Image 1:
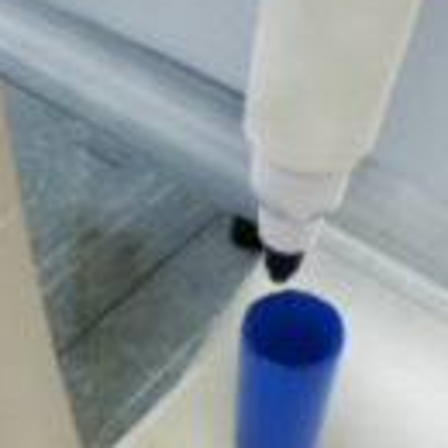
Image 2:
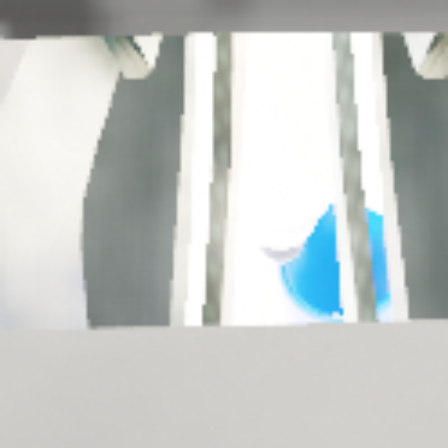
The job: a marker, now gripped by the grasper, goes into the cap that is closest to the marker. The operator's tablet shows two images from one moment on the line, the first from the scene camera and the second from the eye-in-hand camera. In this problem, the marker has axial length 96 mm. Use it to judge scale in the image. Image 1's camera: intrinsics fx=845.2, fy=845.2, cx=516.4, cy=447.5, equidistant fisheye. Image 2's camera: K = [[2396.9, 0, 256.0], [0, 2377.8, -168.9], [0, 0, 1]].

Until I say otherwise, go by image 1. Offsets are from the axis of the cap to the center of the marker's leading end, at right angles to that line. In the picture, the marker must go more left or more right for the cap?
More right

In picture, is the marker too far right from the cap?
No

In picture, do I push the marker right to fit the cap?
Yes

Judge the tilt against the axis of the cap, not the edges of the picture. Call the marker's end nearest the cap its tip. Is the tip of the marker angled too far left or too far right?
Too far left

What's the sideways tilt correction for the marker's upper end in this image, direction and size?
Left, 2°

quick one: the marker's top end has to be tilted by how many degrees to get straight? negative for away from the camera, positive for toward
-3°

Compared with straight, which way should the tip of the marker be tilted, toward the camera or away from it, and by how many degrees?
Toward the camera, 3°

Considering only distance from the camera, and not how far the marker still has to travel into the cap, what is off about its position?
It is too far from the camera

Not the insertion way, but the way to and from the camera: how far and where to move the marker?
4.4 mm closer to the camera

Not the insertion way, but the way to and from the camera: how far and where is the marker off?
4.4 mm too far from the camera
